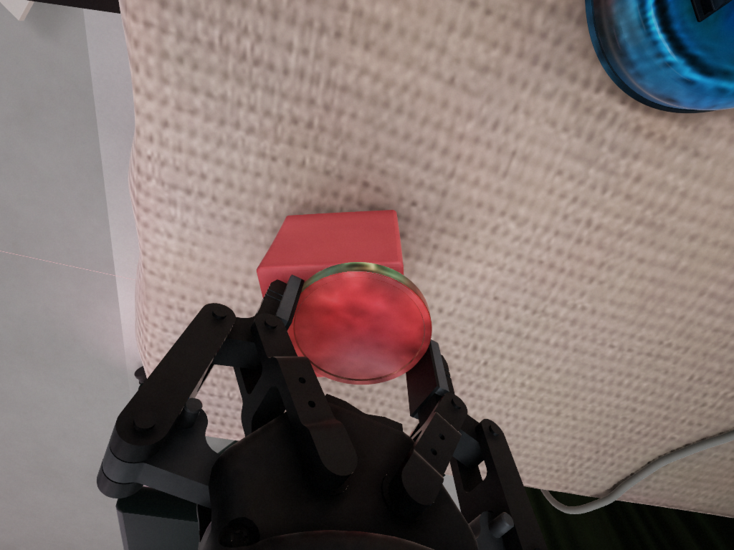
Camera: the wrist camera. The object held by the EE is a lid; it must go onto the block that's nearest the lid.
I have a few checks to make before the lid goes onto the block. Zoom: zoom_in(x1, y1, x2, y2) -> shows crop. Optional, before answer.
zoom_in(120, 80, 500, 460)
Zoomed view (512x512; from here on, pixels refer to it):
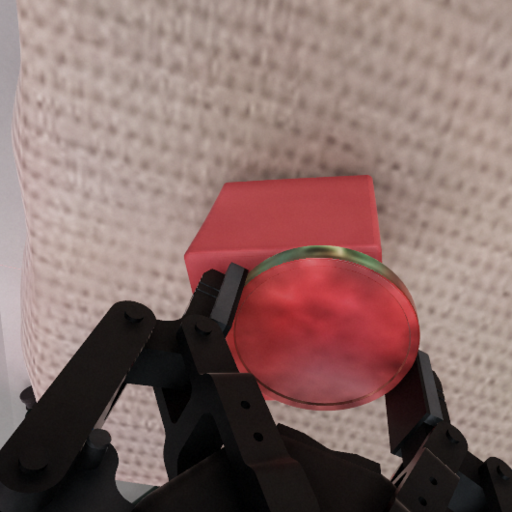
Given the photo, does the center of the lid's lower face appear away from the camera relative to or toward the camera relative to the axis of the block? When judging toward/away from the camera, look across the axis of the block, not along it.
toward
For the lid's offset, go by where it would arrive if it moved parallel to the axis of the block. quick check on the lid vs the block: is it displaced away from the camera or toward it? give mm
toward the camera, 5 mm
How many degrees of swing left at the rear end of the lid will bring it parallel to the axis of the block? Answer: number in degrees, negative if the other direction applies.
-0.7
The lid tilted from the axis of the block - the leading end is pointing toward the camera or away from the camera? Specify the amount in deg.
toward, 0.8°
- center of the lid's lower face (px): (323, 327)
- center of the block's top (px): (291, 332)
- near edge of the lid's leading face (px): (332, 245)
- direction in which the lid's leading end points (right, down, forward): [0.03, -0.51, 0.86]
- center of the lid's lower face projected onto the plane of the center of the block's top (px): (323, 323)
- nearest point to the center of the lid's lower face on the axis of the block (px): (291, 336)
